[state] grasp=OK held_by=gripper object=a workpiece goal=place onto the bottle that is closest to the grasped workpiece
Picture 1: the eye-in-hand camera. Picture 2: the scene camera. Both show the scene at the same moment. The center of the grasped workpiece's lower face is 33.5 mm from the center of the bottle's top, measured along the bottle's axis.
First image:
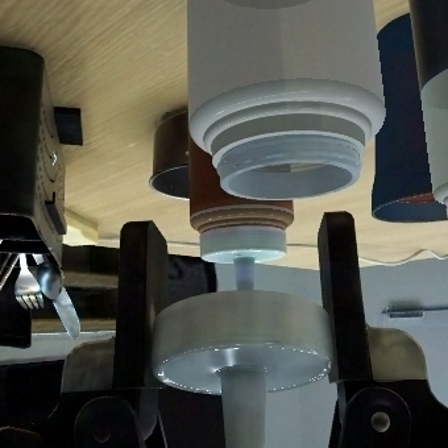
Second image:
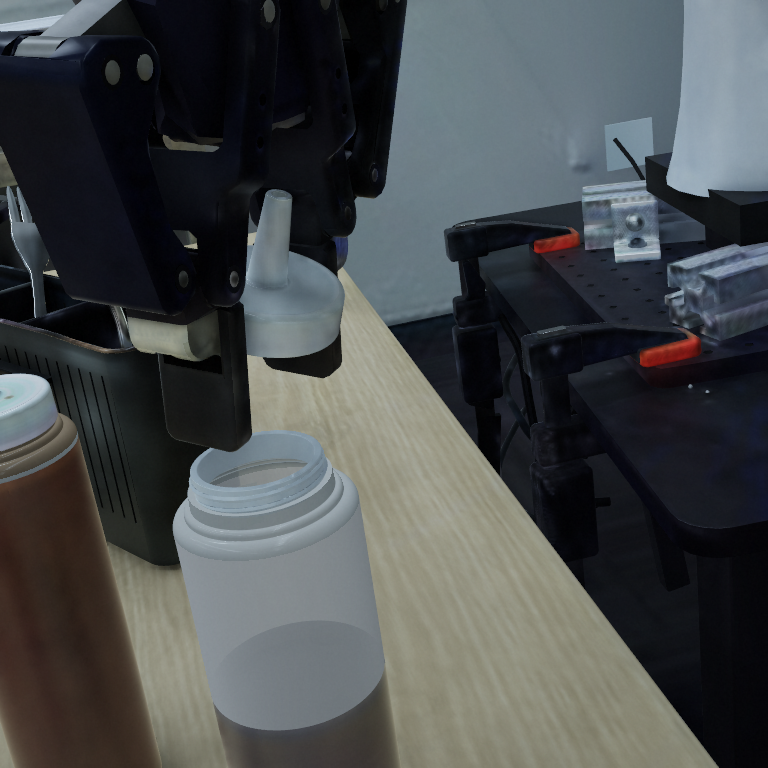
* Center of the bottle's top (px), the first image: [289, 183]
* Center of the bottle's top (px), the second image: [255, 458]
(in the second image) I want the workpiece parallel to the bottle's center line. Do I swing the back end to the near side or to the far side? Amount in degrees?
Far side, 12°
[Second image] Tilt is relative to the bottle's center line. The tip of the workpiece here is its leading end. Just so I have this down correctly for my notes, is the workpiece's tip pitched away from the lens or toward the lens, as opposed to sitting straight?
Away
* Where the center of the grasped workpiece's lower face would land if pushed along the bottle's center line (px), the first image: [236, 185]
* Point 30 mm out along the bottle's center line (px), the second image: [234, 348]
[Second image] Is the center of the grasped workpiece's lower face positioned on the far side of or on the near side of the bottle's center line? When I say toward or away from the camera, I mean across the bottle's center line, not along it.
Far side
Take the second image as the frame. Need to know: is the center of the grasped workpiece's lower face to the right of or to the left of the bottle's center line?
Right
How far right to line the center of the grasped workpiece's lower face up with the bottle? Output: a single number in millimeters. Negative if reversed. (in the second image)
-8.0
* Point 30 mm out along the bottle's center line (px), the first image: [297, 308]
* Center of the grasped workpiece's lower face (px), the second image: [261, 317]
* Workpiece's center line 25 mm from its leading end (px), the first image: [244, 445]
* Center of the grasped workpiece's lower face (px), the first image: [242, 326]
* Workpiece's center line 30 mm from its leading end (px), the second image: [277, 207]
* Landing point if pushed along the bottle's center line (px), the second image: [283, 436]
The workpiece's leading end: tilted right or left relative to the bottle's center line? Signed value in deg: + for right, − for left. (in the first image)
0
